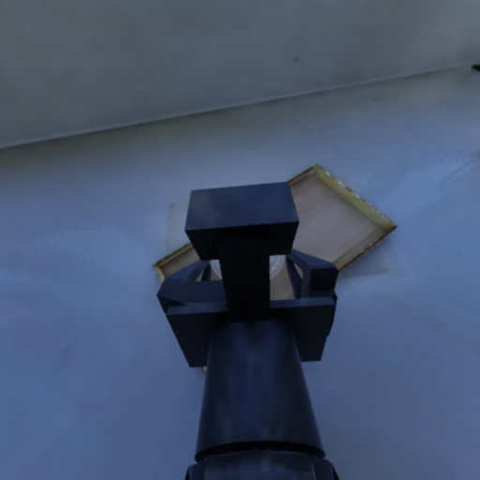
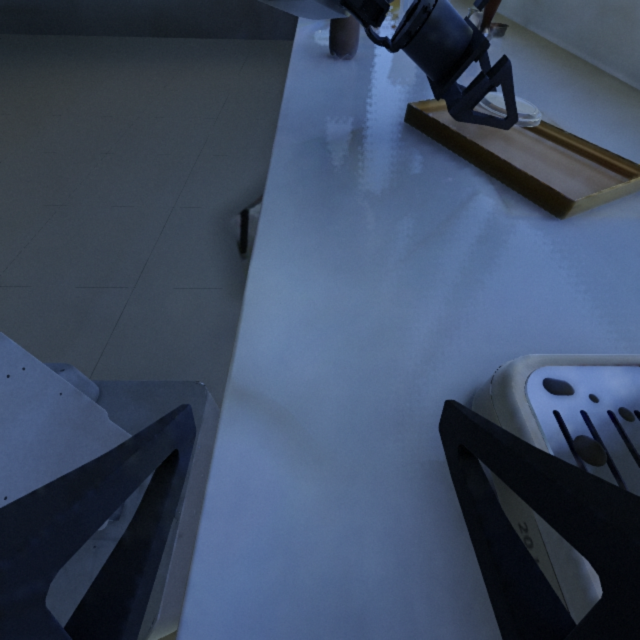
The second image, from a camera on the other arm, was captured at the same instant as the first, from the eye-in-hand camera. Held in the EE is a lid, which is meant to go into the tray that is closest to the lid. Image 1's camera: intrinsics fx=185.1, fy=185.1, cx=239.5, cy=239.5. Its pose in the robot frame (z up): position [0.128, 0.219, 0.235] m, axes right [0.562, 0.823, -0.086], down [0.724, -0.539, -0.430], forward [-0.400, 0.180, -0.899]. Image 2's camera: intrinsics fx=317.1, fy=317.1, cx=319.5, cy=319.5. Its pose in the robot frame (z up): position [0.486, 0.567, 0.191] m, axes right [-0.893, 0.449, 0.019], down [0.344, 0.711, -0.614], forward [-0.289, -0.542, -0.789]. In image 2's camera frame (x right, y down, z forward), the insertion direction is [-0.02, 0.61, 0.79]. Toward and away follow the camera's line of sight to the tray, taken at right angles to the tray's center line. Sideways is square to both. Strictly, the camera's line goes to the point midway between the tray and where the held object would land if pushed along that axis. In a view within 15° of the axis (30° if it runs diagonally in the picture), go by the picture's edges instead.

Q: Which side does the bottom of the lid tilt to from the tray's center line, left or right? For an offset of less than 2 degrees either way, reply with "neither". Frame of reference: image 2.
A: left

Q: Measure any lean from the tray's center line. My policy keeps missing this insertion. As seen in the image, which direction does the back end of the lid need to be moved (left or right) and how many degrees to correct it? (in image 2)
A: Left, 6 degrees

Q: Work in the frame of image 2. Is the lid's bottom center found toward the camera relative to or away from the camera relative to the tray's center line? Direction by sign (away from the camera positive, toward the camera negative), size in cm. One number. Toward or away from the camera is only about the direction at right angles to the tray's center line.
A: +2.75

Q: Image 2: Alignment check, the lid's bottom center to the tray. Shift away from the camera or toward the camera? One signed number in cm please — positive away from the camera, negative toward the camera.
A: -2.75
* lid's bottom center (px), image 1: (246, 250)
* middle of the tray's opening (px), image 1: (274, 245)
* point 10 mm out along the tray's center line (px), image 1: (274, 242)
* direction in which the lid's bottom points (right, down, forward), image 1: [0.09, 0.53, 0.84]
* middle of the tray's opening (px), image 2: (514, 134)
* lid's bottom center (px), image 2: (505, 111)
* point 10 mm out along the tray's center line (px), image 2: (519, 125)
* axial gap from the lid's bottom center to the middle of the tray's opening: 1.34 cm
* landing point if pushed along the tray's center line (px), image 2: (501, 123)
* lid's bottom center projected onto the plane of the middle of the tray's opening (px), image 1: (247, 254)
